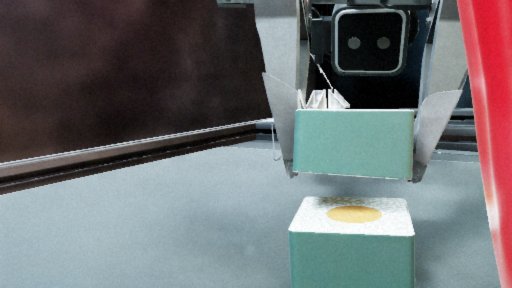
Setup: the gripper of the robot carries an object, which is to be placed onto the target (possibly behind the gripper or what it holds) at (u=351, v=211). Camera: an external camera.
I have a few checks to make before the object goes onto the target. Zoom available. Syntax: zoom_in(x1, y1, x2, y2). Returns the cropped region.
zoom_in(230, 40, 460, 270)
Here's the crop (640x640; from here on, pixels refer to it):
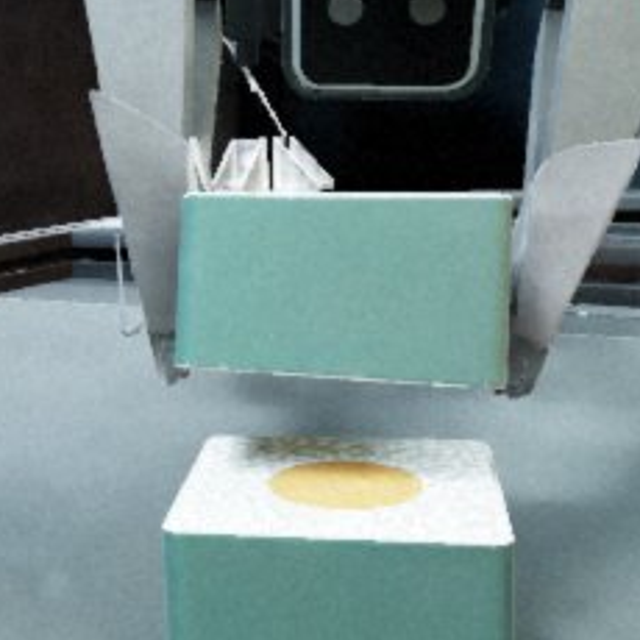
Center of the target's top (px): (338,478)
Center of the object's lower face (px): (337,373)
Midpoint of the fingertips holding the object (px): (336,384)
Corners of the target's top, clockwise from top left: (207,433), (490,437), (518,538), (156,526)
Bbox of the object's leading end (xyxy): [171, 360, 508, 391]
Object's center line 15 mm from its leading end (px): (343,257)
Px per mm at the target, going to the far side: 2.6
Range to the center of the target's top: 14.8 cm
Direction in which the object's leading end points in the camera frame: [-0.06, 1.00, -0.02]
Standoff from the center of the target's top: 9.9 mm
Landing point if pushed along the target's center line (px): (338,448)

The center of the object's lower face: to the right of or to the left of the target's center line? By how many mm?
0.2 mm right

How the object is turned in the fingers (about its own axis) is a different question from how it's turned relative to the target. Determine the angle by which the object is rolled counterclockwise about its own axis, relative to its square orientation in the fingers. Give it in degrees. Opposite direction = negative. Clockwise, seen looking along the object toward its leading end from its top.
0

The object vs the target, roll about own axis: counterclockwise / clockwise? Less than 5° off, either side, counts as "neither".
neither

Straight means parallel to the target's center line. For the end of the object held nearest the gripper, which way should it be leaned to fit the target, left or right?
left

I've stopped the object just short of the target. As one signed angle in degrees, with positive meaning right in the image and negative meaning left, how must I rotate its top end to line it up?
-5°

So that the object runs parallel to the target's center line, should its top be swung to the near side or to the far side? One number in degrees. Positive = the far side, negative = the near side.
-11

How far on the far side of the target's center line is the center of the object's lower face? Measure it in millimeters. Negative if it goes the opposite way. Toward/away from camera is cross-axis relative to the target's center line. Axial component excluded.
12.5

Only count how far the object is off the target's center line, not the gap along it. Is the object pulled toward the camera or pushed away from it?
pushed
